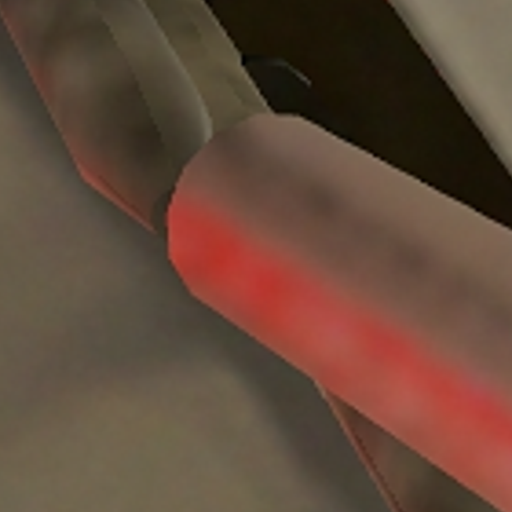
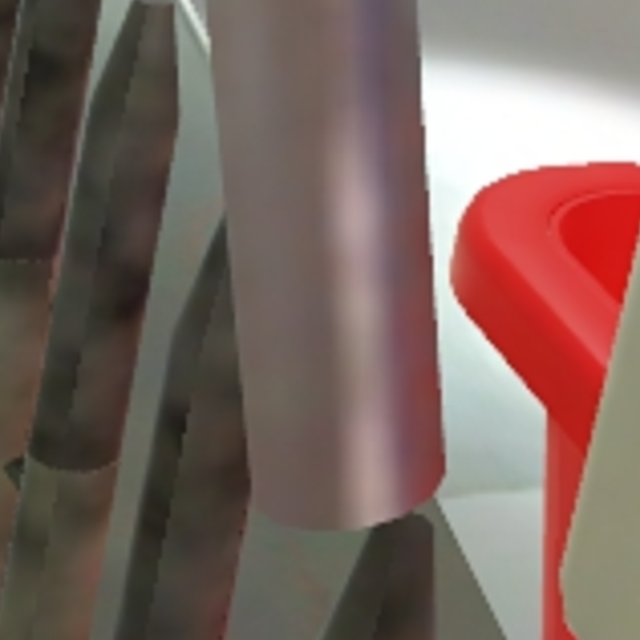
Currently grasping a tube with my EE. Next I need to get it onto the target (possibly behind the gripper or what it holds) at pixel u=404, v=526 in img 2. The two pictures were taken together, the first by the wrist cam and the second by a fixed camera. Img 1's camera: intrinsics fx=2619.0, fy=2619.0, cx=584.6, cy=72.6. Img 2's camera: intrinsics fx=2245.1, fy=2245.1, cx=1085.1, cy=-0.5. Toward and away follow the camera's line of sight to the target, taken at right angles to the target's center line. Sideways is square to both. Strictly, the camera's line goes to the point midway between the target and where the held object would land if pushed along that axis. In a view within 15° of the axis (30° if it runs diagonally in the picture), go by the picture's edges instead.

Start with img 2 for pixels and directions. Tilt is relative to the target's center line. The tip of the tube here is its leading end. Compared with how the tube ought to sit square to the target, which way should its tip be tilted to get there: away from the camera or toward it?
Toward it

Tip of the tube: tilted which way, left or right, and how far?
14° to the right

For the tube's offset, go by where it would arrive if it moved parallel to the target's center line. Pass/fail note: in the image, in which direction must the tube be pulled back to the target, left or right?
Right
